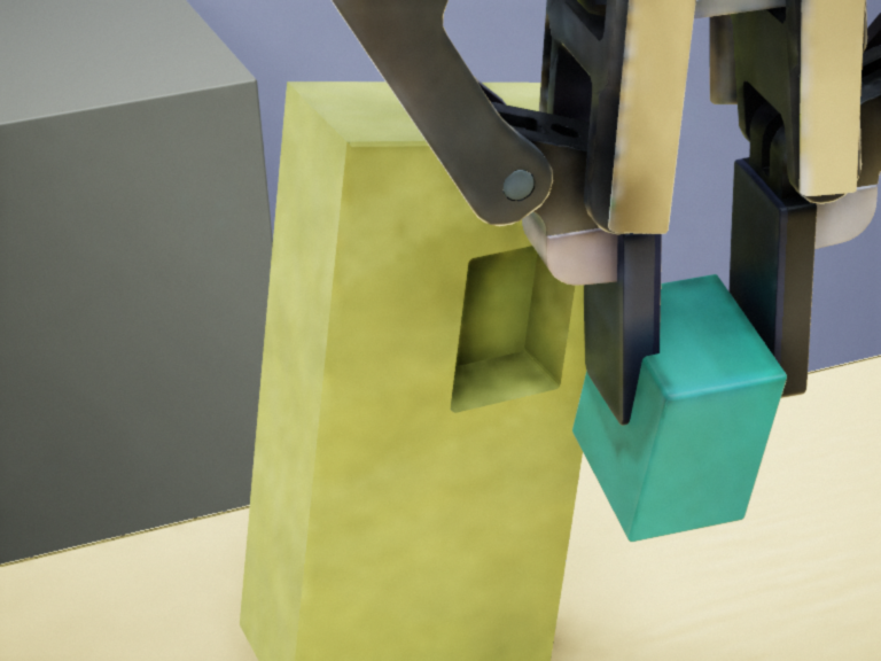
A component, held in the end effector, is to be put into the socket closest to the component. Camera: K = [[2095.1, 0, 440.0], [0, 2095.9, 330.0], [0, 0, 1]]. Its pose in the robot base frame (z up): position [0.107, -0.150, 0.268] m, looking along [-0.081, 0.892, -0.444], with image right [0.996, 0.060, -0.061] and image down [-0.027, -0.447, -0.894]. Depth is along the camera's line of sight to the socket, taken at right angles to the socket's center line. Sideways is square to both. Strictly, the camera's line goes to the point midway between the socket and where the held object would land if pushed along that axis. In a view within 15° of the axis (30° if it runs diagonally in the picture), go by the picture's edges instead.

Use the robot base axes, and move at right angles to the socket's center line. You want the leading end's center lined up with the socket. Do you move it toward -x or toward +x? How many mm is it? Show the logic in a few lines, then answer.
Move toward the bottom of the picture ≈ 13.0 mm, along [-0.72, -0.32, -0.62]
Move further from the camera ≈ -4.5 mm, along [0.56, 0.26, -0.79]
x: 13.0 × -0.72 + -4.5 × 0.56 = -11.9 mm
So: 11.9 mm -x
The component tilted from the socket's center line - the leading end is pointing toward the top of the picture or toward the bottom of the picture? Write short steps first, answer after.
Leading end at (642, 352)
30 mm back along its center line: (703, 450)
If it were straight, that would be at (719, 423)
The difference has a component of 30.3 px toward the bottom of the picture
At about 5.85 px/mm, that's 30.3 / 5.85 = 5.2 mm
Its rear end leans asin(5.2 / 30) = 10° that way, so its leading end points toward the top of the picture
So: up
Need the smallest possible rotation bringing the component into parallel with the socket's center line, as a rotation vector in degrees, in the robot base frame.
[-8, -4, 5]
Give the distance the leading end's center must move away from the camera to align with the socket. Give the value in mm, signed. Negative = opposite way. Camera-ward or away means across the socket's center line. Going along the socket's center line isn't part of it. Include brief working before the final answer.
Leading end at (642, 352), socket at (515, 325)
Gap along the axis ≈ 29.7 mm
Pushed straight in, it lands at (575, 290)
Its miss has a component of 19.2 px further from the camera
Scale that way ≈ 4.27 px/mm
Offset = 19.2 / 4.27 = 4.5 mm
So: -4.5
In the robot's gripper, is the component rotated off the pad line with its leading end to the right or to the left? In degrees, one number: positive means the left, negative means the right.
1
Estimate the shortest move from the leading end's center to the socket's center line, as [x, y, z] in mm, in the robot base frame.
[-11.8, -5.4, -4.5]
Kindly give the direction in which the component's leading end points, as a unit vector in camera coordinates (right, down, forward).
[-0.27, -0.55, 0.79]
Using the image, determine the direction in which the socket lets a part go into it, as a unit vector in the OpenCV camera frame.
[-0.36, -0.40, 0.85]
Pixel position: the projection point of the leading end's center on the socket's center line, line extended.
(578, 389)
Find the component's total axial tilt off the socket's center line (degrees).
11
